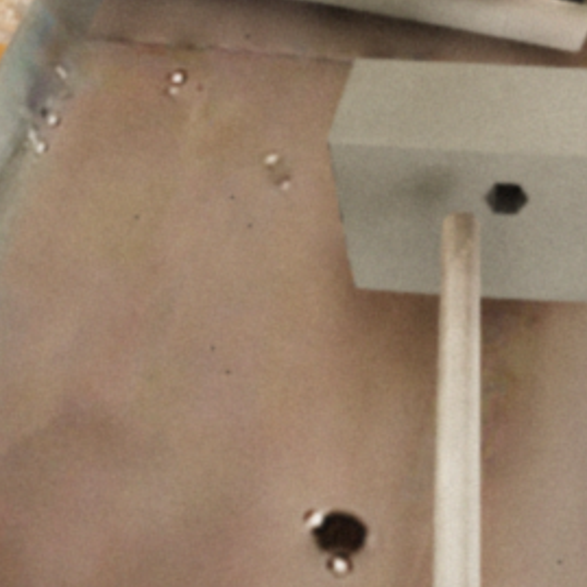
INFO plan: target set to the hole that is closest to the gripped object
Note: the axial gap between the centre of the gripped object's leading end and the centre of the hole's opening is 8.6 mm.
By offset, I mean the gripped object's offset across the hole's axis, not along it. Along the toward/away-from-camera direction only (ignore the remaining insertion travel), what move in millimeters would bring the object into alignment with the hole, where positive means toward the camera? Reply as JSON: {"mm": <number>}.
{"mm": -3.2}
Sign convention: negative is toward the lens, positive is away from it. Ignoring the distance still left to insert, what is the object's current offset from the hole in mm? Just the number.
-3.2
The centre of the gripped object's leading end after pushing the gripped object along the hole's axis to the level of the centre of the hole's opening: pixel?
(466, 181)
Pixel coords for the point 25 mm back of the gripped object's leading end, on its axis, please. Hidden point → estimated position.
(458, 380)
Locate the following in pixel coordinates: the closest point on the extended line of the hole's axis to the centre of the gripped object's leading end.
(503, 239)
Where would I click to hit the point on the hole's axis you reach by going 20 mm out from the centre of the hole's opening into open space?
(499, 299)
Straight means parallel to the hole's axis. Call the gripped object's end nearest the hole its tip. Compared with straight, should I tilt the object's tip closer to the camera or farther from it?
Farther from the camera.
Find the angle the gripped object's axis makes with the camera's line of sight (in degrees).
58°
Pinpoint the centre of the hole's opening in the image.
(506, 199)
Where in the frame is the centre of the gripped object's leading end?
(461, 221)
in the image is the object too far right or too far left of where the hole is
too far left
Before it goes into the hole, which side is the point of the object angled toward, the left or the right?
It's angled toward the left.
